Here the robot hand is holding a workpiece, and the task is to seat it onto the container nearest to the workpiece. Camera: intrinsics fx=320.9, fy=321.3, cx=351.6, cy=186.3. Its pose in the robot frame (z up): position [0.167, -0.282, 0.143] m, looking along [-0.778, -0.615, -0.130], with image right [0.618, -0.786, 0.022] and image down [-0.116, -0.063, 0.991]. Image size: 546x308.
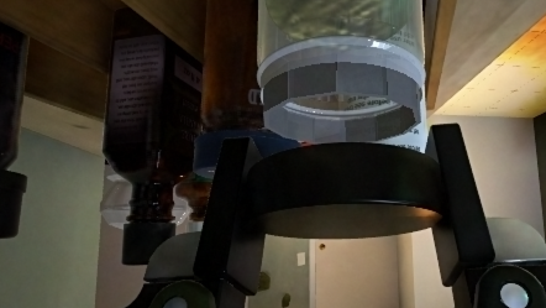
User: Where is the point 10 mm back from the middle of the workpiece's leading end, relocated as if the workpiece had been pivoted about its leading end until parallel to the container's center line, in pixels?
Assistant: (345, 217)
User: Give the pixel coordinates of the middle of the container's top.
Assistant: (342, 124)
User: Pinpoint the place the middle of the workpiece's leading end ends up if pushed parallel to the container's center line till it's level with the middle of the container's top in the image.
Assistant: (343, 122)
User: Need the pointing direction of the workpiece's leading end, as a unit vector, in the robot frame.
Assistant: [-0.13, -0.09, -0.99]
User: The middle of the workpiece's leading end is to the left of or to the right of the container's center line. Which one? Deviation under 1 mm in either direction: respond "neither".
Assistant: neither
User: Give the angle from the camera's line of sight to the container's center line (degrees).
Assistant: 72
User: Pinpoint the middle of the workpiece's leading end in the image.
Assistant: (345, 180)
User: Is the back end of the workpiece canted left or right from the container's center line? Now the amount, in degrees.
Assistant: 1° right
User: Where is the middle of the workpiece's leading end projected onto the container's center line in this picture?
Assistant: (343, 181)
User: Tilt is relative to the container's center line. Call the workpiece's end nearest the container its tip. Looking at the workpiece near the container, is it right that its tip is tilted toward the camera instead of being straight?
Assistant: No
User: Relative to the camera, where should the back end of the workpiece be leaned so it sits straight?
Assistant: Away from the camera
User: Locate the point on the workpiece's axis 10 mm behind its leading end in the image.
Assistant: (346, 216)
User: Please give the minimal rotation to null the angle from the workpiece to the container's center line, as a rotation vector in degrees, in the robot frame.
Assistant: [5, -8, 0]
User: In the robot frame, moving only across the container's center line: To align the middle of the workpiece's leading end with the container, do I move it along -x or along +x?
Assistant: -x
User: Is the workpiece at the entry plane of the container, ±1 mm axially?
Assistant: No
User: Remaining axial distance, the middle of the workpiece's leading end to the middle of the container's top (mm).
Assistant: 16.5 mm
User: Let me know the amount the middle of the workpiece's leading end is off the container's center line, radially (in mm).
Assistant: 2.3
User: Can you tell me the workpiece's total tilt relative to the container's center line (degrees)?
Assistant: 9
